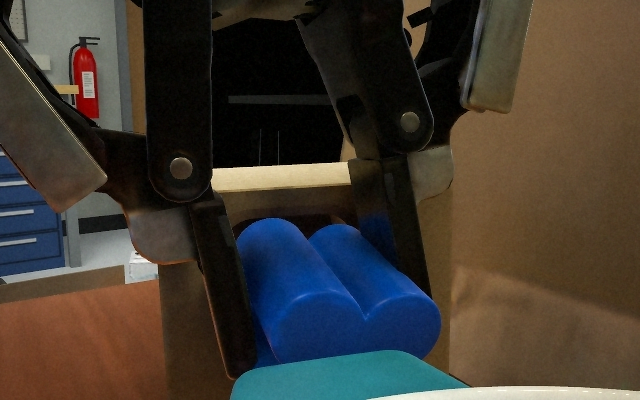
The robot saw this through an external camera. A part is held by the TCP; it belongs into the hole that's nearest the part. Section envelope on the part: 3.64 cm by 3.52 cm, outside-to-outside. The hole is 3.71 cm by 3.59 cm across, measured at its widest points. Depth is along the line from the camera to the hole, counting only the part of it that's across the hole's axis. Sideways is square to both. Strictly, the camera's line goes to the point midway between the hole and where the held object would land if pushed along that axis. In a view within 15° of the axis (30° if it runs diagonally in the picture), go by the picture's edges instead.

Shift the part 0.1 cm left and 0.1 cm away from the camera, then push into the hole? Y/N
No. Swing the part's tail end 10° towards the camera, pivoting on its leading end. Roll it 11° counterclockwise, as seen from its tail end. Then make that move, and push it straight in.
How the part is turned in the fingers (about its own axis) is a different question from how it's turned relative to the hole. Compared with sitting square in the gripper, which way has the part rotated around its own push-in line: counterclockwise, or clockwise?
It has rotated clockwise, by 19 degrees.
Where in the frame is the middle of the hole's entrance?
[289, 280]
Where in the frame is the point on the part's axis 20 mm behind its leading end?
[320, 321]
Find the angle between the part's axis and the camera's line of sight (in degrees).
31
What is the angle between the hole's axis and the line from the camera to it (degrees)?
21
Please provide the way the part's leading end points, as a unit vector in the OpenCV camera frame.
[-0.32, -0.31, 0.90]
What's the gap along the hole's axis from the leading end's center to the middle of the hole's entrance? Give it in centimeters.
0.8 cm
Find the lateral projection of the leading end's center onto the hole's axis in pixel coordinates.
[294, 289]
